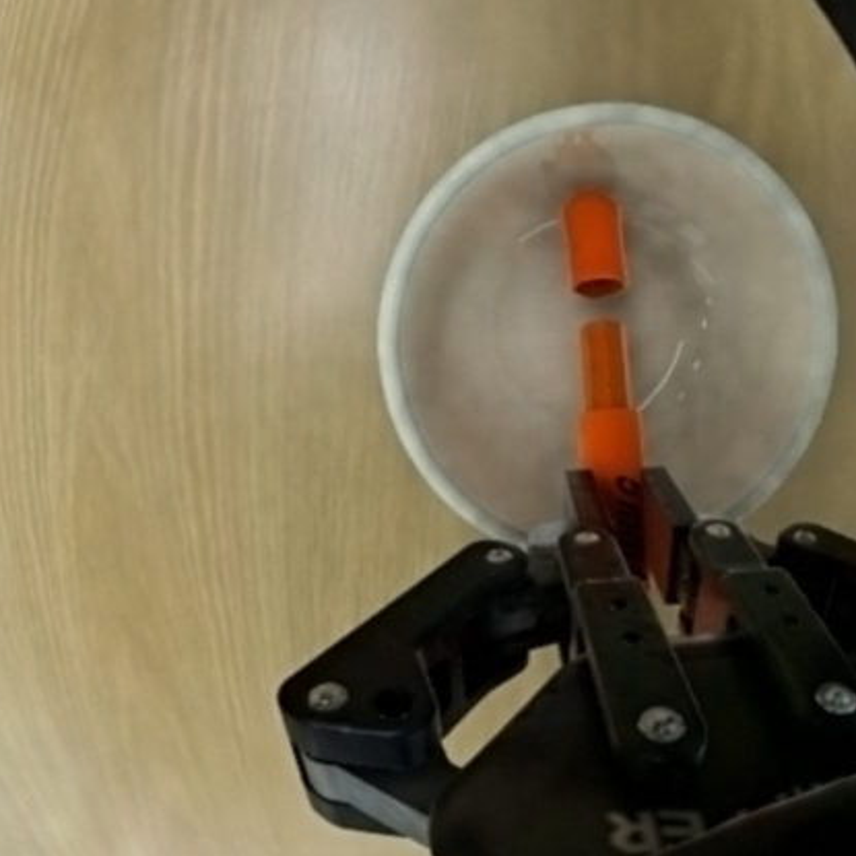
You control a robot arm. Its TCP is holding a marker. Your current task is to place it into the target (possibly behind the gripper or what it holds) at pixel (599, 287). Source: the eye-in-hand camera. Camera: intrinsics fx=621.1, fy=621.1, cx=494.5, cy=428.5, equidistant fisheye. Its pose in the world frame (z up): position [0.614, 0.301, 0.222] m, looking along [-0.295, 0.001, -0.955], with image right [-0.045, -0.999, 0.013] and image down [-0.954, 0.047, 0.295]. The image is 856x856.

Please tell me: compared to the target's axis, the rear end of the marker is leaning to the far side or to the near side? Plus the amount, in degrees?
near side, 5°

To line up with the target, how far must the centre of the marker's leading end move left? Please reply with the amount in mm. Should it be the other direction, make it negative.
-0.3

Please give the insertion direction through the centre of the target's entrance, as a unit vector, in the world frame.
[0.90, 0.00, -0.45]

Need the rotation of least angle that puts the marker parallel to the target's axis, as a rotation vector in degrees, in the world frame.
[1, -4, 1]

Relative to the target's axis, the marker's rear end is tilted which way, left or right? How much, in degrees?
0°

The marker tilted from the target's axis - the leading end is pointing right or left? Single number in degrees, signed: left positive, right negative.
0

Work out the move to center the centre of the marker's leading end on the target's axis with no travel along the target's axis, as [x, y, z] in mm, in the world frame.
[0.2, -0.2, 0.5]

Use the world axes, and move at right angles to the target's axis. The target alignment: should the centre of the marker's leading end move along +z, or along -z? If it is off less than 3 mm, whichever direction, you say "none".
none

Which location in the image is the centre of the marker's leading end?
(602, 328)

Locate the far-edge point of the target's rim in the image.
(600, 296)

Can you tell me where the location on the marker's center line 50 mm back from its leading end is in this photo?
(614, 496)

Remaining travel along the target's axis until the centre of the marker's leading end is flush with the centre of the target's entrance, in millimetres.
13.0 mm

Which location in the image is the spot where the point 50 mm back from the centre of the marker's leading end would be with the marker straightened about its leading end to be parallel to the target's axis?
(615, 497)

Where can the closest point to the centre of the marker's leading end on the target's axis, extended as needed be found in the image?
(603, 328)

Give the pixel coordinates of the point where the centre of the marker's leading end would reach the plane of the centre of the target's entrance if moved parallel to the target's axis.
(598, 288)
